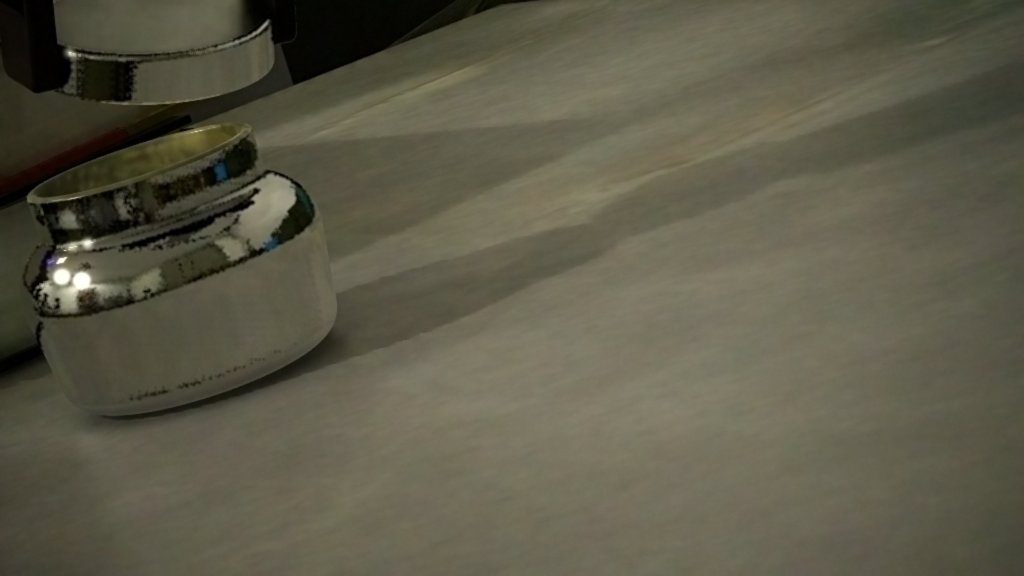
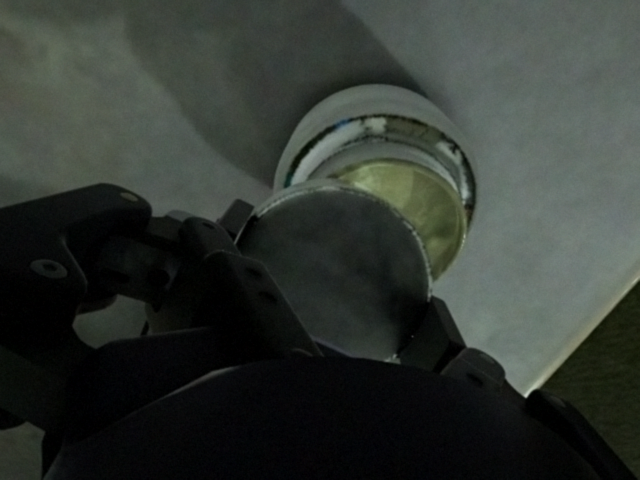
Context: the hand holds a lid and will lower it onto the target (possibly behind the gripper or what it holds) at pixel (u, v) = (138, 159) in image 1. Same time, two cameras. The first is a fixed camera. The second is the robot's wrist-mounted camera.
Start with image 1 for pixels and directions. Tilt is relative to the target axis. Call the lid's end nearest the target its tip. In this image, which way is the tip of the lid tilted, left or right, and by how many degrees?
Left, 14 degrees
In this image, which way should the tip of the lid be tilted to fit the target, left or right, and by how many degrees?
Right, 14 degrees
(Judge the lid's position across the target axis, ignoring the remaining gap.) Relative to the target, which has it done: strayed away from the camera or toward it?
away
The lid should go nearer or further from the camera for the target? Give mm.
Nearer, 14.1 mm.
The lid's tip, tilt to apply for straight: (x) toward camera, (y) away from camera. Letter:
x
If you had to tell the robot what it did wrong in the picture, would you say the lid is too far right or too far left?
I'd say it's too far right.
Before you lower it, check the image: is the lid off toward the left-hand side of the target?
No
